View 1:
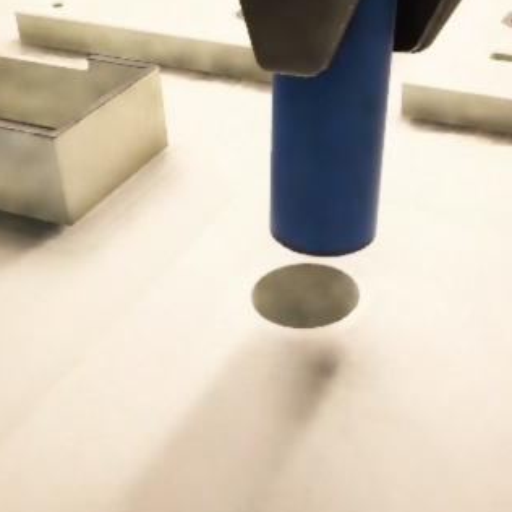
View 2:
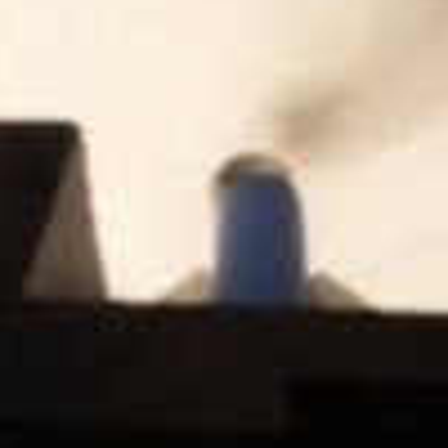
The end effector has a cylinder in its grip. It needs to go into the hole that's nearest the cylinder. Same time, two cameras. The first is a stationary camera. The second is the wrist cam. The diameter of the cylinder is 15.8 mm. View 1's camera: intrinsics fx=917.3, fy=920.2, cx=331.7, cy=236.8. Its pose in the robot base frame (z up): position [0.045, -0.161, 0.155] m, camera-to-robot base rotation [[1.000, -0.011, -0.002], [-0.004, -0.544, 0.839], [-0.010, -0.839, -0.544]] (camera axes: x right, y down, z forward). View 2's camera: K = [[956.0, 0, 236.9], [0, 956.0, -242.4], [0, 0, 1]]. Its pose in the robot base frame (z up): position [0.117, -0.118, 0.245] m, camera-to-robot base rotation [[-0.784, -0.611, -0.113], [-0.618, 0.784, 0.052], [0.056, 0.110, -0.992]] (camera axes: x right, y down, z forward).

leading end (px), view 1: (322, 231)
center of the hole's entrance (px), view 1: (305, 293)
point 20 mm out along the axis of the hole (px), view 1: (302, 184)
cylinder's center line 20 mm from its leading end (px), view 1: (329, 104)
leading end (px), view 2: (260, 212)
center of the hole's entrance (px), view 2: (253, 193)
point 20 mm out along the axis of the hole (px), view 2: (262, 257)
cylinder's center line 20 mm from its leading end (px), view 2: (260, 284)
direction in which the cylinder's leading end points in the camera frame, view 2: [0.02, -0.11, 0.99]
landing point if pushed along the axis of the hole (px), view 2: (254, 170)
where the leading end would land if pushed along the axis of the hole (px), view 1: (324, 308)

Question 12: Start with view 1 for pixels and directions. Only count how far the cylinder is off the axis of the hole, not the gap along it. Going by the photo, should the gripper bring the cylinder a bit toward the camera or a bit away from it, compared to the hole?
A bit away from the camera, 4.0 mm.

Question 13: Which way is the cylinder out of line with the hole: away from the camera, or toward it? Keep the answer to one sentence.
It is out of line toward the camera.

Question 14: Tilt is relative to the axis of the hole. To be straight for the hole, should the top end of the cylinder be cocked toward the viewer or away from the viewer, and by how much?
Toward the viewer, 3°

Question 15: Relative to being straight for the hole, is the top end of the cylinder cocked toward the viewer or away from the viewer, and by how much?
Away from the viewer, 3°

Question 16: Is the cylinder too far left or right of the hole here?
right

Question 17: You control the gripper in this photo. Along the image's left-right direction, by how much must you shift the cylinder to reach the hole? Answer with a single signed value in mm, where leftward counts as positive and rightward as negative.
+2.9 mm

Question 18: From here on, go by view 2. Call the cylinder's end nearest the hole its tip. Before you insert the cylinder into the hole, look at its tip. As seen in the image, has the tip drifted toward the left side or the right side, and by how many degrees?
The right side, 4 degrees
